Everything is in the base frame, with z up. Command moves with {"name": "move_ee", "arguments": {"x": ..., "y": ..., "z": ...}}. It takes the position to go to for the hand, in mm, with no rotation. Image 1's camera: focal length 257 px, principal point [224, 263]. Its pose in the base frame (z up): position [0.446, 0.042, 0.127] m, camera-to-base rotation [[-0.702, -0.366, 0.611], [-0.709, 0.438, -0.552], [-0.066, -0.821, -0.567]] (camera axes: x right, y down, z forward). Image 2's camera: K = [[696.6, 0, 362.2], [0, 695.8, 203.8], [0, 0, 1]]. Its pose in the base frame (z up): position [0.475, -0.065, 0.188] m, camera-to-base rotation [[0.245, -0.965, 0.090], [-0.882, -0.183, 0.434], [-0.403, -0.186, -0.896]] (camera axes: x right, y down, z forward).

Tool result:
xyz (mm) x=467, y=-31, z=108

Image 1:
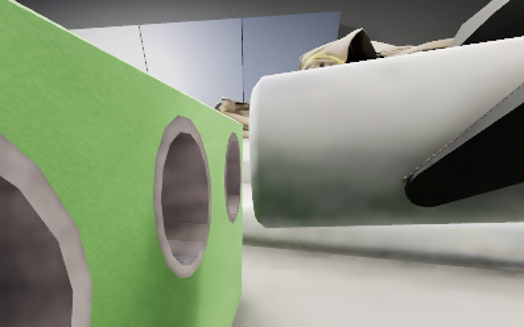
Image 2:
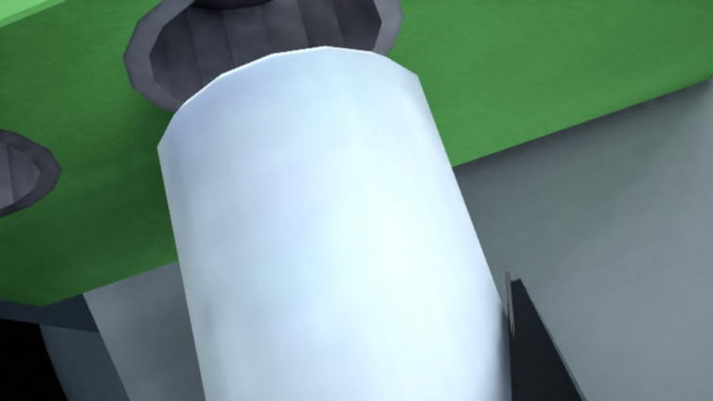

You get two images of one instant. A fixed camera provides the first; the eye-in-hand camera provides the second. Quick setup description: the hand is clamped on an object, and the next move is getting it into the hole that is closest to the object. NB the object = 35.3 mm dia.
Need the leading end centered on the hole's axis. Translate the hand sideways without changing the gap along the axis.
{"name": "move_ee", "arguments": {"x": 464, "y": -27, "z": 98}}
